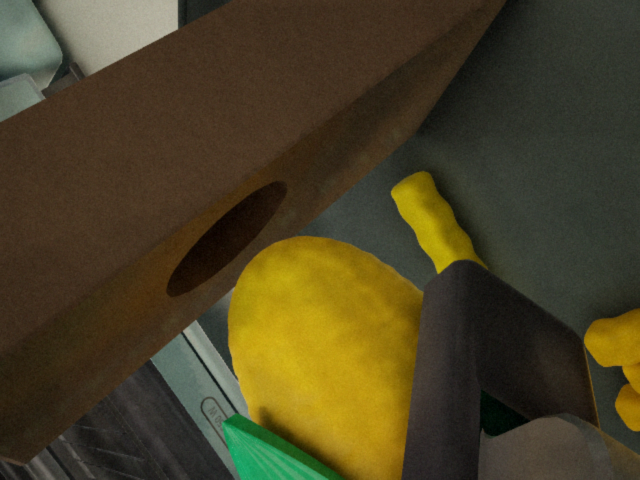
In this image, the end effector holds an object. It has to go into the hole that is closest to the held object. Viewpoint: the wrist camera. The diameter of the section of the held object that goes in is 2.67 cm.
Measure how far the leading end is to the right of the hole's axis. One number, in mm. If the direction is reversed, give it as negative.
+2.4
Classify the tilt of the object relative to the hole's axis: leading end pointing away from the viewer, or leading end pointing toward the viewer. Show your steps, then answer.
If it were straight, the object would be seen about 80° from end-on
It's seen about 70° from end-on
Its rear end leans 80 - 70 = 10° toward the viewer, so its leading end points away from the viewer
Answer: away
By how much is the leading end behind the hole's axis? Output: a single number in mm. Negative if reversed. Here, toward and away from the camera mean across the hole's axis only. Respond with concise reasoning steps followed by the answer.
Leading end at (264, 254), hole at (229, 239)
Gap along the axis ≈ 6.4 mm
Pushed straight in, it lands at (237, 227)
Its miss has a component of 3.8 px toward the viewer
Scale that way ≈ 1.43 px/mm
Offset = 3.8 / 1.43 = 2.7 mm
Answer: -2.7
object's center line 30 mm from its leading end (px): (376, 407)
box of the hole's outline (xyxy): [166, 181, 287, 296]
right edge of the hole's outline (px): (287, 183)
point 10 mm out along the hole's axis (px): (270, 281)
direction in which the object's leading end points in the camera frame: [-0.59, -0.75, 0.30]
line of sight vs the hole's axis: 76 degrees
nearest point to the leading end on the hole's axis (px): (255, 266)
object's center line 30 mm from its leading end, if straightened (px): (395, 387)
